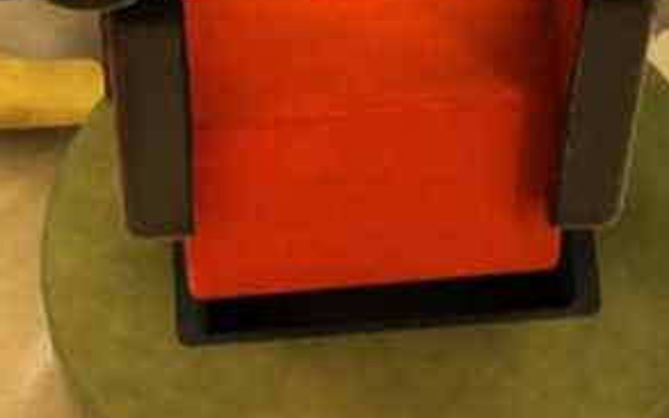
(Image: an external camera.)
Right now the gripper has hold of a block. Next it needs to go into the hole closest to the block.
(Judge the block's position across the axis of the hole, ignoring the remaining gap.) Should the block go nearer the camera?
No

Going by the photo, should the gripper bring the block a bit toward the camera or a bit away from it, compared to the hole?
A bit away from the camera, 2.2 mm.

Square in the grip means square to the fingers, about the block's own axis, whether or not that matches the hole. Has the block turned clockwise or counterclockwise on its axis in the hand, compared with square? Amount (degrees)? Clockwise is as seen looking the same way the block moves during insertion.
2 deg counterclockwise

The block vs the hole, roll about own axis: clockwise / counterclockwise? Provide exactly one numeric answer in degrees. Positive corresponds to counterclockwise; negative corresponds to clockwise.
1

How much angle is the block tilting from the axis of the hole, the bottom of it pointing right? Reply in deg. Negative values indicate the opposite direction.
-1

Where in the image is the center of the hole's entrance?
(382, 235)

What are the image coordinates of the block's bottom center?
(367, 210)

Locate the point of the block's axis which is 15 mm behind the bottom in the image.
(366, 124)

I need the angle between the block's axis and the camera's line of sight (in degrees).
34

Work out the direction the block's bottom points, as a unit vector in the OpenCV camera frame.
[0.09, 0.51, 0.85]

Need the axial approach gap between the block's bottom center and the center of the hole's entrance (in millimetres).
8.0

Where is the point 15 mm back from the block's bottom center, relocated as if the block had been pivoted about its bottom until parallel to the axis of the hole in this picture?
(362, 122)

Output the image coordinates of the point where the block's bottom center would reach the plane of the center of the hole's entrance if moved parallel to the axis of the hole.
(370, 254)
